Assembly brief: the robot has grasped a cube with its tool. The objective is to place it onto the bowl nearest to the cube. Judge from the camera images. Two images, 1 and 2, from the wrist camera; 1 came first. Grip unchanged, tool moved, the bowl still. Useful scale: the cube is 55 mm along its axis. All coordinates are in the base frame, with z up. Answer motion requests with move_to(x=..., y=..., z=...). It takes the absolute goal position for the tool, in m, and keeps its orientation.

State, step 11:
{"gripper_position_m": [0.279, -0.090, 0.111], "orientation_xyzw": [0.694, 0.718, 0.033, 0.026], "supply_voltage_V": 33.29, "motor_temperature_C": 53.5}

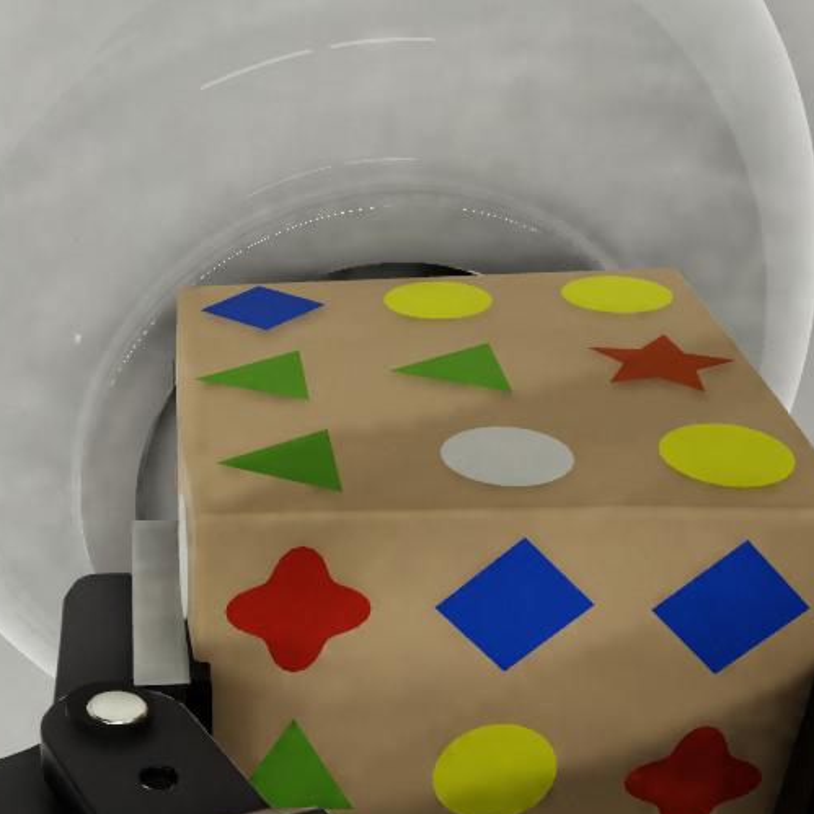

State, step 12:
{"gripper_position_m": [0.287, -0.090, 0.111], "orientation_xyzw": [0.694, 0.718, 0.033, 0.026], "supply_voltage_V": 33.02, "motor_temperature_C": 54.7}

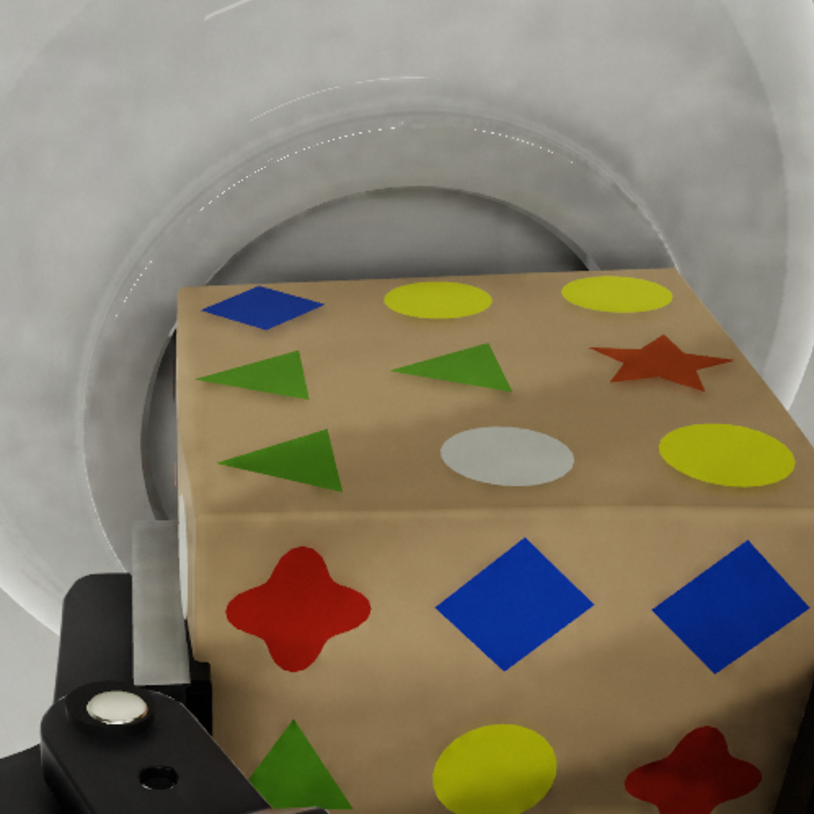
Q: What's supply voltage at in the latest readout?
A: 33.02 V
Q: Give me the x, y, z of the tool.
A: [0.287, -0.090, 0.111]
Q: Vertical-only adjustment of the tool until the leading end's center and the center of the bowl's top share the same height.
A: move_to(x=0.287, y=-0.090, z=0.104)
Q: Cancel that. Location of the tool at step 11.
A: [0.279, -0.090, 0.111]
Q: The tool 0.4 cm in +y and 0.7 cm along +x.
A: move_to(x=0.294, y=-0.086, z=0.111)
